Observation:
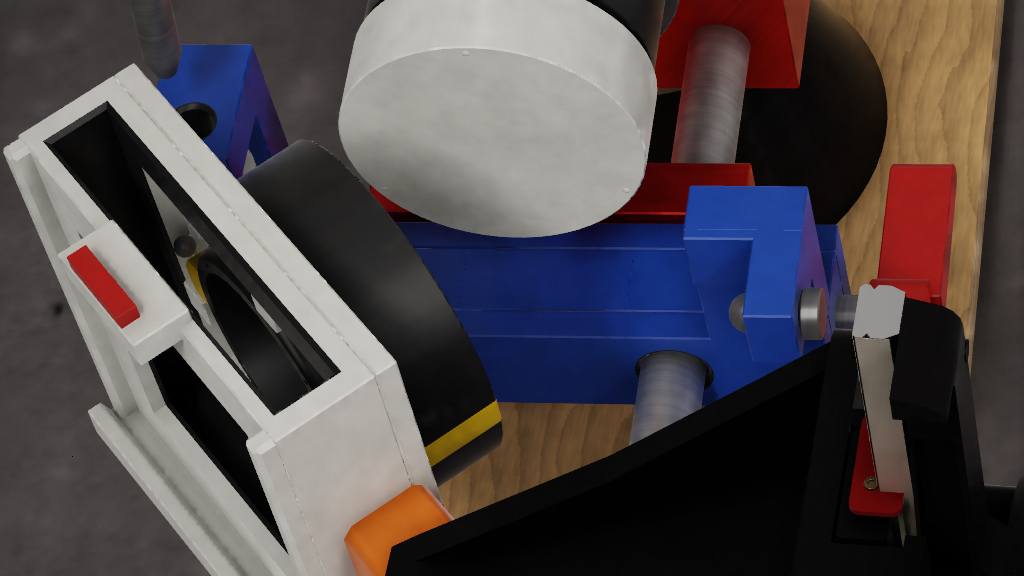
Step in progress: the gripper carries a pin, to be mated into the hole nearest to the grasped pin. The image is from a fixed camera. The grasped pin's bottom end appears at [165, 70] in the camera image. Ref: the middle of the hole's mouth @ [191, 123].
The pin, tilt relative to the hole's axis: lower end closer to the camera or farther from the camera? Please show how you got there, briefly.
Lower end at [165, 70]
10 mm back along its center line: [157, 34]
If it were straight, that would be at [152, 34]
The difference has a component of 2.1 px closer to the camera
At about 4.29 px/mm, that's 2.1 / 4.29 = 0.5 mm
Its upper end leans asin(0.5 / 10) = 3° that way, so its lower end points farther from the camera
So: Farther
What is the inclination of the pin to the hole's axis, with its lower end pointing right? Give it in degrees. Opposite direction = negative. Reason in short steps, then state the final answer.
Lower end at [165, 70]
10 mm back along its center line: [157, 34]
If it were straight, that would be at [152, 34]
The difference has a component of 5.2 px right
At about 5.82 px/mm, that's 5.2 / 5.82 = 0.9 mm
Its upper end leans asin(0.9 / 10) = 5° that way, so its lower end points left
So: -5
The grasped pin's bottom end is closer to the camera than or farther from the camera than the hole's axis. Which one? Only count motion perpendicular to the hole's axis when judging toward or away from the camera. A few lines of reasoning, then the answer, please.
Lower end at [165, 70], hole at [191, 123]
Gap along the axis ≈ 11.9 mm
Pushed straight in, it lands at [182, 113]
Its miss has a component of 12.7 px farther from the camera
Scale that way ≈ 4.26 px/mm
Offset = 12.7 / 4.26 = 3.0 mm
So: Farther
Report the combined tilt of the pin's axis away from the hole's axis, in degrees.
6
